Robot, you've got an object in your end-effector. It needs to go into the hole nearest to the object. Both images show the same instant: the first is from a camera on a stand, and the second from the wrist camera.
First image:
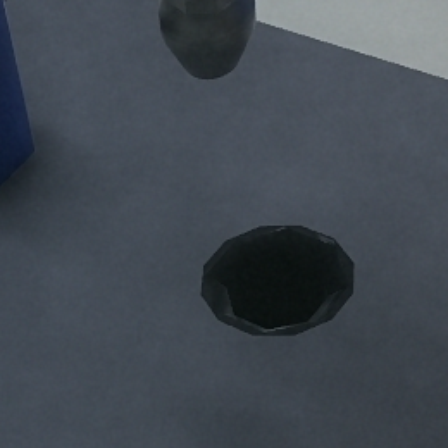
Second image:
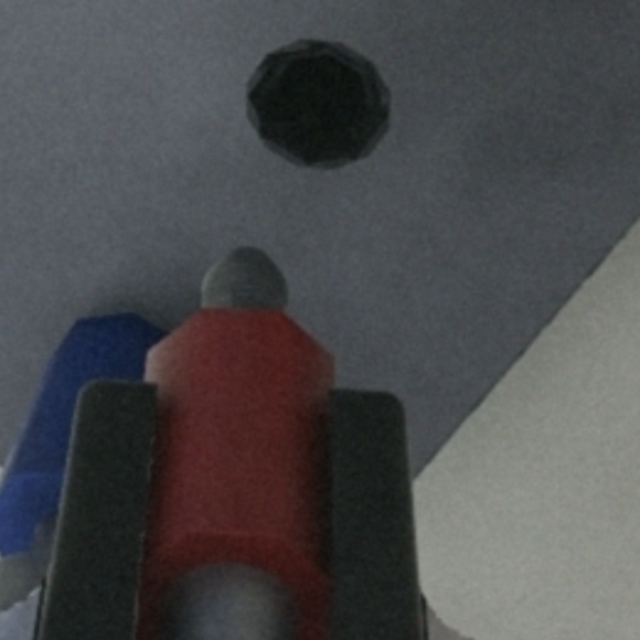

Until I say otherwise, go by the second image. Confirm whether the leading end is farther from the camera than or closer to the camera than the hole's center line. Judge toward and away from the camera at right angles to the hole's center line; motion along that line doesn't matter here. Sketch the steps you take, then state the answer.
The second image: leading end at [246, 266], hole at [318, 105]
The first image: leading end at [211, 60], hole at [277, 278]
Let g be the gap along the axis, d the offset away from the second image's camera, and s the offset to the right in the second image
s ≈ -2.5 mm
In the second image it looks 16.5 mm out along the axis: 0.48 g + 0.88 d + 0.01 s = 16.5
In the first image it looks 18.9 mm out along the axis: 0.7 g + 0.18 d - 0.7 s = 18.9
Solving: g = 22.9 mm, d = 6.3 mm
So: farther
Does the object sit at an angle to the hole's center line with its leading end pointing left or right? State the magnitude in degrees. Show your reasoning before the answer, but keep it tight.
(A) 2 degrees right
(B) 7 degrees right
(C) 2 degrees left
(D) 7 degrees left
Leading end at [246, 266]
30 mm back along its center line: [235, 474]
If it were straight, that would be at [189, 465]
The difference has a component of 47.3 px right
At about 12.38 px/mm, that's 47.3 / 12.38 = 3.8 mm
Its back end leans asin(3.8 / 30) = 7° that way, so its leading end points left
So: D
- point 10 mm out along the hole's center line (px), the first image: [276, 203]
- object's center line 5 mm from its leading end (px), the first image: [207, 14]
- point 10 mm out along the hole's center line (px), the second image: [305, 151]
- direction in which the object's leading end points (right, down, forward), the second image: [0.02, -0.47, 0.88]
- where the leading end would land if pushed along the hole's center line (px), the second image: [280, 149]
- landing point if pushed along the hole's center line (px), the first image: [222, 252]
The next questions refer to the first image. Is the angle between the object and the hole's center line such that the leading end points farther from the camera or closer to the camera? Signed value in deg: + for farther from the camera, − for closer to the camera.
7
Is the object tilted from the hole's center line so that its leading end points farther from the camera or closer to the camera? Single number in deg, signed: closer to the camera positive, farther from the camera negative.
-7
